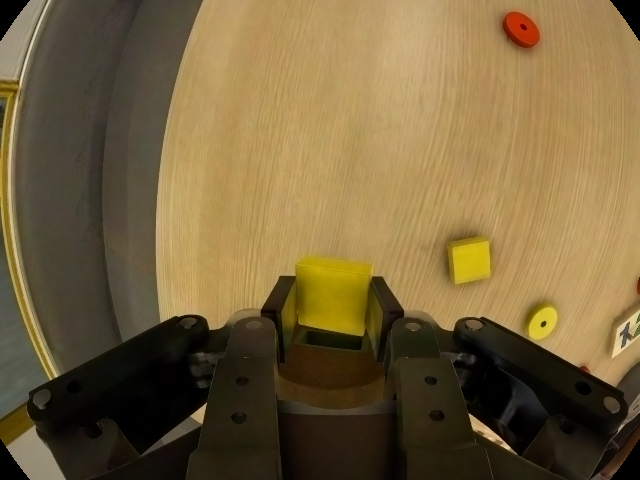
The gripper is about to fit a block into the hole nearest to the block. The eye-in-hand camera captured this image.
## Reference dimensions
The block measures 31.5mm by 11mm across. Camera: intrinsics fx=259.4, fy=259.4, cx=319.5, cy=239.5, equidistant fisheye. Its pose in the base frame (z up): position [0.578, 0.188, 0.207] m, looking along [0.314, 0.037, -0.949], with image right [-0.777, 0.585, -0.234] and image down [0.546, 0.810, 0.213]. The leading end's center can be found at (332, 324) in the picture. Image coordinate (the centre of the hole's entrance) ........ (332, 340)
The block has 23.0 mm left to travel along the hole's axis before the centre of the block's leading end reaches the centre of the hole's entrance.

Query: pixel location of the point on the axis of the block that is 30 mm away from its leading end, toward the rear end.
(334, 268)
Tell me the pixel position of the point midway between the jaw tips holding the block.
(331, 294)
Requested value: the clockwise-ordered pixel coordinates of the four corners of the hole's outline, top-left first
(306, 330), (363, 336), (360, 350), (299, 343)
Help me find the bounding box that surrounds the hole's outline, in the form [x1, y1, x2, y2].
[299, 330, 363, 350]
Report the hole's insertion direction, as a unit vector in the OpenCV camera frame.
[0.01, 0.98, 0.22]
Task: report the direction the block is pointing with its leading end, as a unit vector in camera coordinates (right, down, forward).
[0.00, 0.94, 0.33]
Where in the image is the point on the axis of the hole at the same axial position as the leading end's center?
(332, 305)
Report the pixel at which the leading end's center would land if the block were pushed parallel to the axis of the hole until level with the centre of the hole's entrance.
(332, 361)
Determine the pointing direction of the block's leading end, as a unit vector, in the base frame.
[0.62, 0.78, -0.12]
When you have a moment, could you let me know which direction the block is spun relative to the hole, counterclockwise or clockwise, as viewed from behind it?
Clockwise
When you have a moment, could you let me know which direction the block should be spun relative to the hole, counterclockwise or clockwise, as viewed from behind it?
Counterclockwise
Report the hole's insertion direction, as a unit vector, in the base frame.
[0.60, 0.80, 0.00]
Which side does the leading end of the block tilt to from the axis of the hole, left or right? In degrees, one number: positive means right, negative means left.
-1
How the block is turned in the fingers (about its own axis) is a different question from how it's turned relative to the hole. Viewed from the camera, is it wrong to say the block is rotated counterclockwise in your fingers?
Yes
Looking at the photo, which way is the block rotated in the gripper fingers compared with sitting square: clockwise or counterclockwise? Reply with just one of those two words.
clockwise
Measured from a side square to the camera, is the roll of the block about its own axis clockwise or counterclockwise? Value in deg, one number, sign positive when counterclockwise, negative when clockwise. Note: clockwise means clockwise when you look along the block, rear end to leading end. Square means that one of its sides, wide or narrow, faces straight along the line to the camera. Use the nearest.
-15
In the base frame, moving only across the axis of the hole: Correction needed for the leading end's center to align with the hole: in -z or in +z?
-z
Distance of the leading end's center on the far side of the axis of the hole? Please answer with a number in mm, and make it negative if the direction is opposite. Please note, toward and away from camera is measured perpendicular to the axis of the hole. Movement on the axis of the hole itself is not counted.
-20
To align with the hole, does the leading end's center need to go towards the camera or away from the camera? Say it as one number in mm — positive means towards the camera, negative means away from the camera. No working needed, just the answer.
-20
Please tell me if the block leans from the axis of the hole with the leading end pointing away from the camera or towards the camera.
away
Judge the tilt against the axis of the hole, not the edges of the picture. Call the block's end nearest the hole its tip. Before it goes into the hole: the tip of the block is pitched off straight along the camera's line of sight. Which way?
Away from the lens
